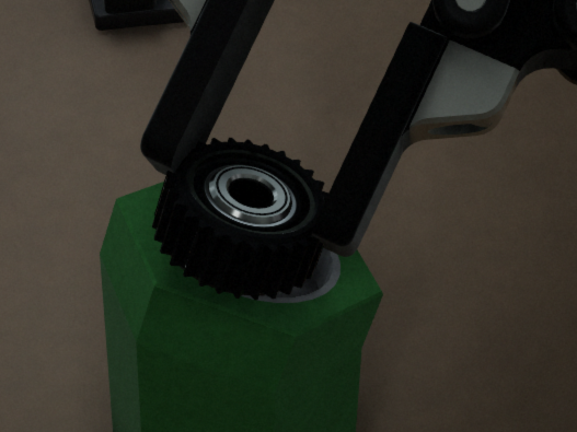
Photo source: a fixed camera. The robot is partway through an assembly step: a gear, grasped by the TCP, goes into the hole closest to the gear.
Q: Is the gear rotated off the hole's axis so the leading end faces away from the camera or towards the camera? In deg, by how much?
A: 7 degrees away
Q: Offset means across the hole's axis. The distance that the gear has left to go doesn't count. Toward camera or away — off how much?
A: 17.5 mm toward the camera.
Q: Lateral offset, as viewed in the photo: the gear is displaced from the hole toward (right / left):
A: Left
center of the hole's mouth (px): x=250, y=243
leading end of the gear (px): x=233, y=244
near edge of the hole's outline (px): x=234, y=289
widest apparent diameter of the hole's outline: 173 px
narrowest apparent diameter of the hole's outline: 92 px
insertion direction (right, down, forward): [-0.27, 0.82, 0.50]
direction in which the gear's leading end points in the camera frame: [-0.24, 0.76, 0.60]
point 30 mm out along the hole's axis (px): x=299, y=103
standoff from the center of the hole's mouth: 9.7 mm
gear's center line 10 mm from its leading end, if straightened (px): x=250, y=196
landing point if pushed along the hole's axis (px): x=218, y=290
